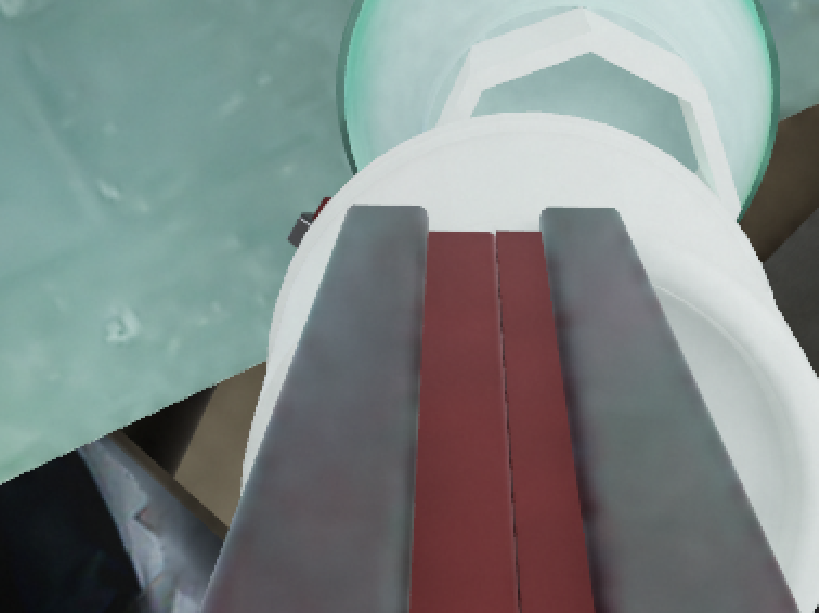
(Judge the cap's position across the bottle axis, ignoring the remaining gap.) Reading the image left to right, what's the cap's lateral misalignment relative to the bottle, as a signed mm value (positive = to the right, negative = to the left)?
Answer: -5 mm

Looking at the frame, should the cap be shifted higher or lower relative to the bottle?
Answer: Higher

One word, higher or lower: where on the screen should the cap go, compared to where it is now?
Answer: higher
